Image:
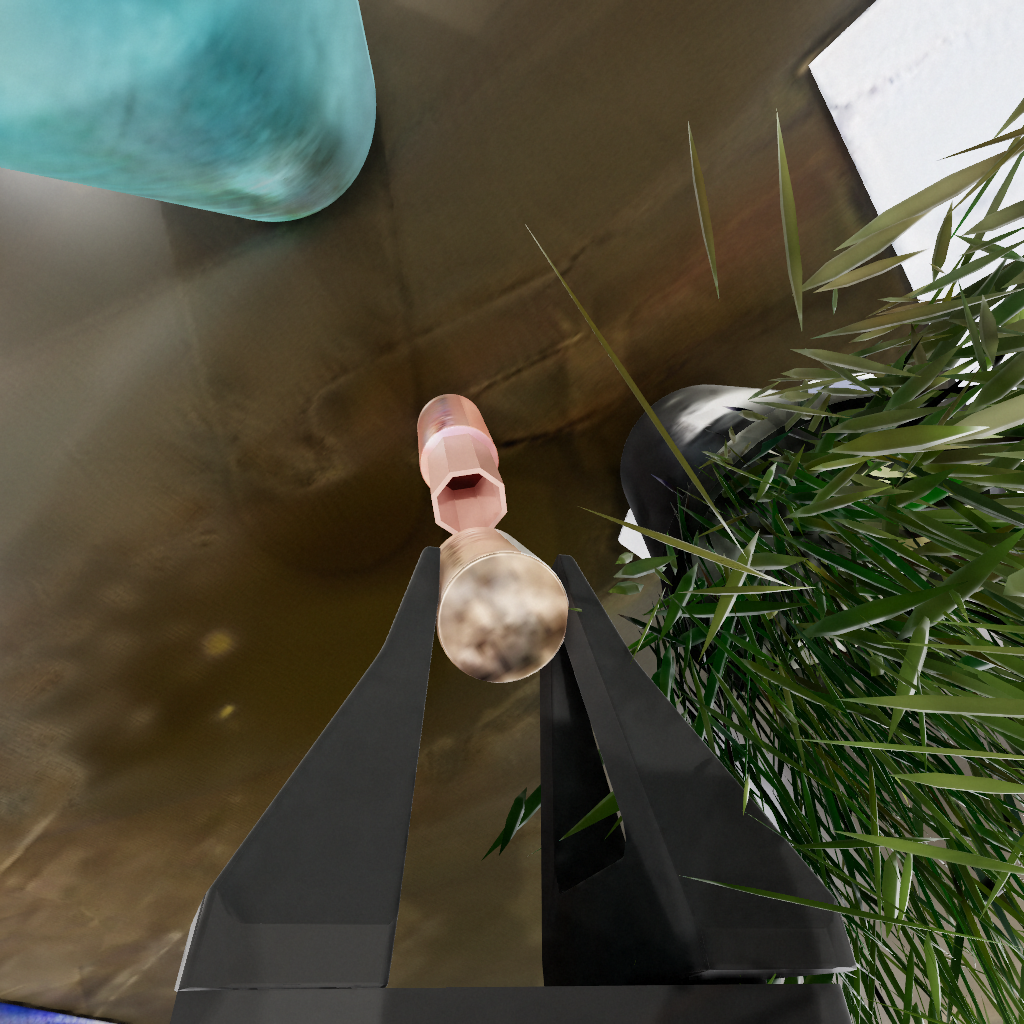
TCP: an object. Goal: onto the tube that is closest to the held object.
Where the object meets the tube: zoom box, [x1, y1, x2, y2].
[290, 400, 670, 780]
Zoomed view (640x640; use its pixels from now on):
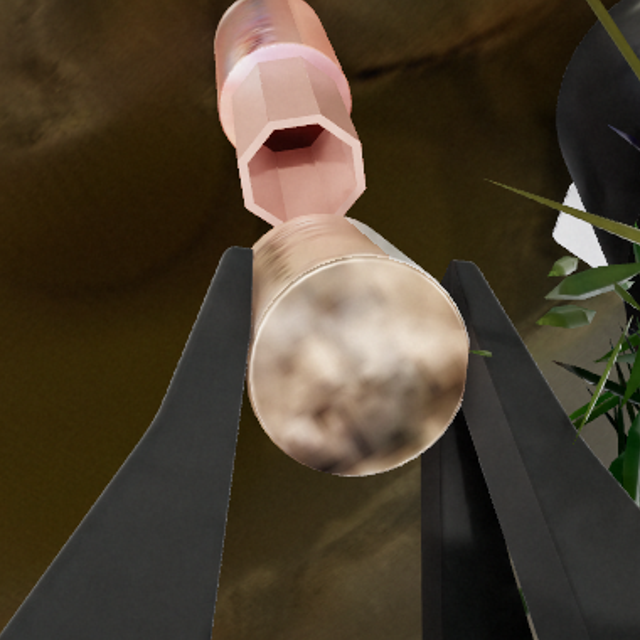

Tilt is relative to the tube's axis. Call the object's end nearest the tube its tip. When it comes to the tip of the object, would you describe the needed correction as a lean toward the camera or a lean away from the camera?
Toward

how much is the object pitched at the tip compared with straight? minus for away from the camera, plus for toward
-17°

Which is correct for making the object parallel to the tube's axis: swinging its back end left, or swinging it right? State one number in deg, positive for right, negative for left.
-5

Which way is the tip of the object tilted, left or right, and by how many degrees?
Left, 5 degrees

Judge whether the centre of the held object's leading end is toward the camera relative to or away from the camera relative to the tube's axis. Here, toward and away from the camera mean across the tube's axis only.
away
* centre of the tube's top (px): x=302, y=174
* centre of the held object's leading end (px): x=320, y=299
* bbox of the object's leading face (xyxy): [231, 212, 405, 385]
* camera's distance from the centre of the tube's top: 15.6 cm
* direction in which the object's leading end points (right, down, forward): [-0.19, -0.11, 0.98]
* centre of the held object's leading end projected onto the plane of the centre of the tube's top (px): x=308, y=249
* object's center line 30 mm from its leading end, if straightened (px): x=347, y=424
